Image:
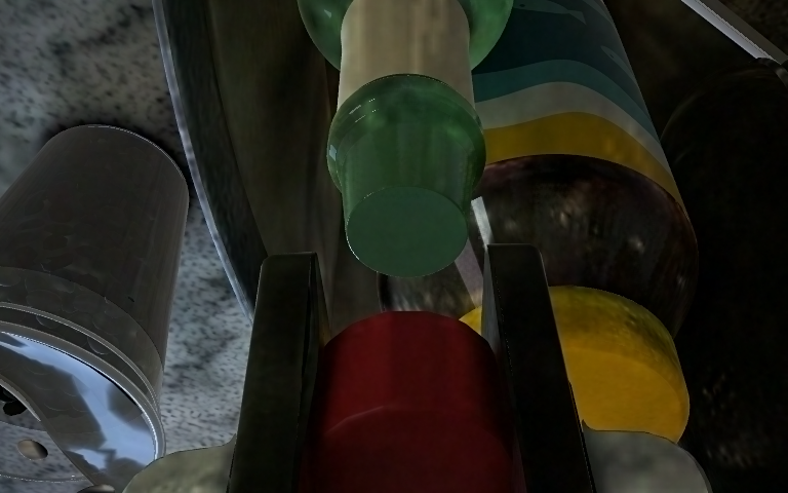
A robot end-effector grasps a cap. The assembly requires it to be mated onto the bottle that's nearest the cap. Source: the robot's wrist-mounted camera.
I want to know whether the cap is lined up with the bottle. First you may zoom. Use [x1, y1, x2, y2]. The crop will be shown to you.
[210, 53, 650, 493]
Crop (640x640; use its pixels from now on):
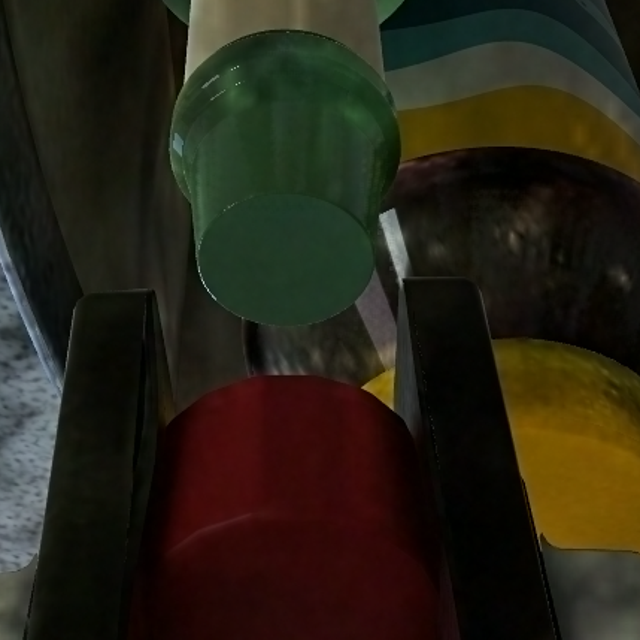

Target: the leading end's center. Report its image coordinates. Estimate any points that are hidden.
(286, 475)

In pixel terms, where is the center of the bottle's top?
(285, 263)

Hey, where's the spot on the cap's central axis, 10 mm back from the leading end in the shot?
(288, 571)

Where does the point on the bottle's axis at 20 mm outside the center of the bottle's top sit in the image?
(285, 415)

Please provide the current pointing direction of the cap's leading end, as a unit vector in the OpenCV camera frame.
[-0.01, -0.61, 0.80]

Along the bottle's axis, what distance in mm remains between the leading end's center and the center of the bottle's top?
25.1 mm

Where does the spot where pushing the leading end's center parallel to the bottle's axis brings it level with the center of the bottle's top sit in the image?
(286, 277)

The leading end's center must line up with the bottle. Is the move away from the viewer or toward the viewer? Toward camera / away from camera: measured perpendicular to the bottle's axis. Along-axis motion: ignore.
Toward

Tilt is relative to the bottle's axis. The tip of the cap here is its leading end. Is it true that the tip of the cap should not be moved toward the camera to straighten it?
No

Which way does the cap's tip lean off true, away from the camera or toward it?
Away

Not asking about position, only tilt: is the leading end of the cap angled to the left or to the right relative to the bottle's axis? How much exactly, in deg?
Left, 1 degree
